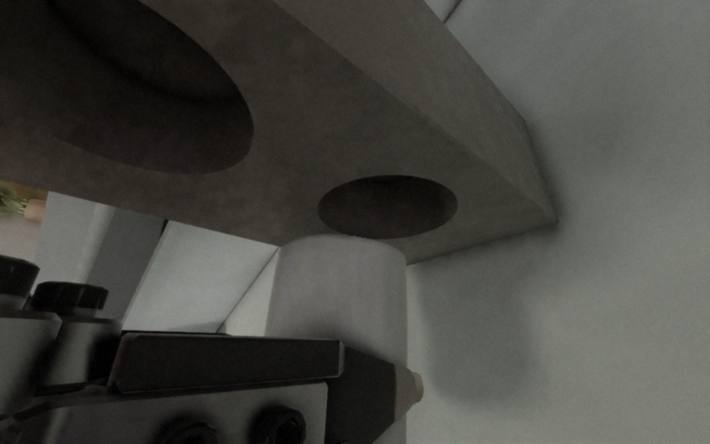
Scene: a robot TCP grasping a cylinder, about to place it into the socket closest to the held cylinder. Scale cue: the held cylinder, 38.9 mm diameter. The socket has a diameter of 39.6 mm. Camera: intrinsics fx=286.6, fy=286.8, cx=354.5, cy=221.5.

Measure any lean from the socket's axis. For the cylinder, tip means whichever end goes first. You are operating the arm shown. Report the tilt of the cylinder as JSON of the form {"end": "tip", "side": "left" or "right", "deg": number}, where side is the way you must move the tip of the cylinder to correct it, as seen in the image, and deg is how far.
{"end": "tip", "side": "left", "deg": 3.4}
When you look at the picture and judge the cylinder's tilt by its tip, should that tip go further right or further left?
The tip should go further left.
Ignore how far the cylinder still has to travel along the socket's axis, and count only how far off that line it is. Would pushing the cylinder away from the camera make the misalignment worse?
Yes
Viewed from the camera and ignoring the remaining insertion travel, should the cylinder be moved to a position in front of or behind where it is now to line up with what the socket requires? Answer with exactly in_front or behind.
in_front
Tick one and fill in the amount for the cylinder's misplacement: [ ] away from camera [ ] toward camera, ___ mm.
Away from camera, 10.3 mm
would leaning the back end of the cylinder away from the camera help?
no
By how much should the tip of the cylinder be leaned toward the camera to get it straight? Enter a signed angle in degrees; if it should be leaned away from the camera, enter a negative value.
-2.3°
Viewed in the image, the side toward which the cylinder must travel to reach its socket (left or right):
Right
